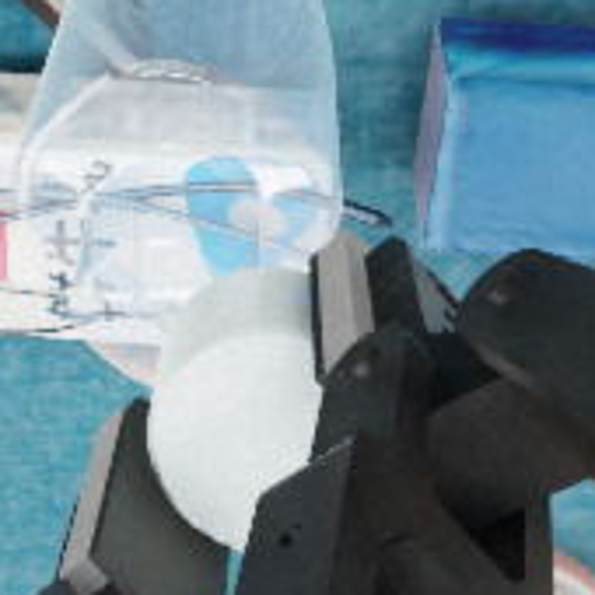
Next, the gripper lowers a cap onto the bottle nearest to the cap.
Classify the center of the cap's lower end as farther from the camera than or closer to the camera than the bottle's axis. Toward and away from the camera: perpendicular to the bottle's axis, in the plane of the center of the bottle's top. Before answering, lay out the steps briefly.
Leading end at (275, 375), bottle at (162, 316)
Gap along the axis ≈ 5.7 mm
Pushed straight on, it lands at (276, 348)
Its miss has a component of 21.0 px farther from the camera
Scale that way ≈ 5.31 px/mm
Offset = 21.0 / 5.31 = 4.0 mm
Answer: Farther
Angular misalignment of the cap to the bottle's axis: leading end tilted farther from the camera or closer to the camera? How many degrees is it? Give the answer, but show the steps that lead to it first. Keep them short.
If it were straight, the cap would be seen about 42° from end-on
It's seen about 29° from end-on
Its tail end leans 42 - 29 = 13° closer to the camera, so its leading end points farther from the camera
Answer: Farther, 13 deg
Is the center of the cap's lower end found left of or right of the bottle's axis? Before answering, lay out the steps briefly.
Leading end at (275, 375), bottle at (162, 316)
Gap along the axis ≈ 5.7 mm
Pushed straight on, it lands at (276, 348)
Its miss has a component of 116.3 px right
Scale that way ≈ 6.66 px/mm
Offset = 116.3 / 6.66 = 17.5 mm
Answer: Right
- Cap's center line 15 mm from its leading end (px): (274, 433)
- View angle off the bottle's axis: 41 deg
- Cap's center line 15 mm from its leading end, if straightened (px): (274, 454)
